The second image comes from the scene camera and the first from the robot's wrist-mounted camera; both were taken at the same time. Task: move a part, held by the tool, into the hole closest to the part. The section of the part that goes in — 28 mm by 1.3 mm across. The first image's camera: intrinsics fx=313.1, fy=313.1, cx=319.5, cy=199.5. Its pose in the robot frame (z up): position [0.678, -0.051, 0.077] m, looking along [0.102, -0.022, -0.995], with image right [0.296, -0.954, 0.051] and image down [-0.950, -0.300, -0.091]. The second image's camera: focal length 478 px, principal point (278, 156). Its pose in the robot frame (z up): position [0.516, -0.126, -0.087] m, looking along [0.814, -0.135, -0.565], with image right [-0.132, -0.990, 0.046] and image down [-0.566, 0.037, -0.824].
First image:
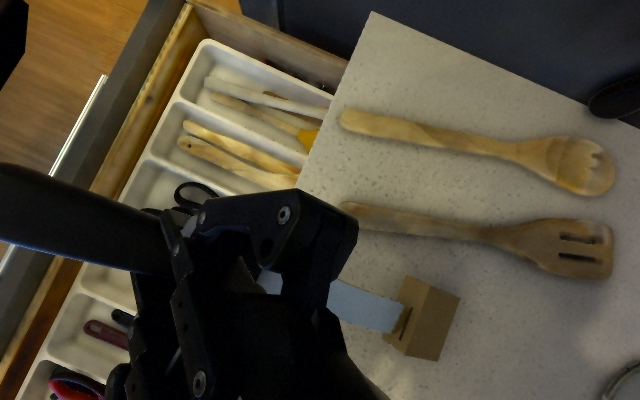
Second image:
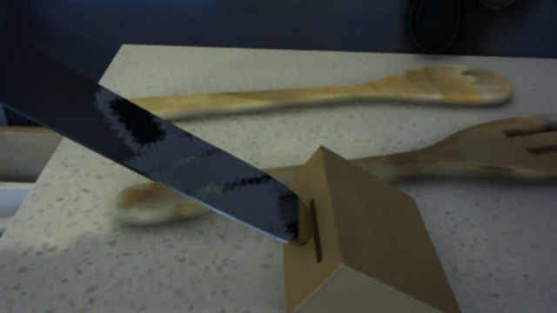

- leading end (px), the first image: (405, 321)
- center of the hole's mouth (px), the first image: (405, 323)
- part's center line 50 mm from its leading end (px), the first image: (365, 309)
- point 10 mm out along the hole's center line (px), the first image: (398, 321)
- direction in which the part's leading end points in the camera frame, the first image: [0.76, 0.38, 0.52]
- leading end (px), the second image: (313, 225)
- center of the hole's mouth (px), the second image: (315, 228)
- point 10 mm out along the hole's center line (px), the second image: (289, 215)
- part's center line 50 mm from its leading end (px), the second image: (174, 158)
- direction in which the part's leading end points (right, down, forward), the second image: [0.83, 0.44, 0.34]
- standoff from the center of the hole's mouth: 0.02 cm
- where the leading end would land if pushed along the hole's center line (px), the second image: (313, 226)
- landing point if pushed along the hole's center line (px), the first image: (406, 321)

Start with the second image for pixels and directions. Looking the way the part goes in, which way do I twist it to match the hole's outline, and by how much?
Counterclockwise, 3°

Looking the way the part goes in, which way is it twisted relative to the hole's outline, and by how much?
Clockwise, 3°

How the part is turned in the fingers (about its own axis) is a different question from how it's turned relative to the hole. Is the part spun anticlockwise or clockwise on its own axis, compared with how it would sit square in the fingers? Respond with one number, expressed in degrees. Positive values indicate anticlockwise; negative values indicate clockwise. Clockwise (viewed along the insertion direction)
9
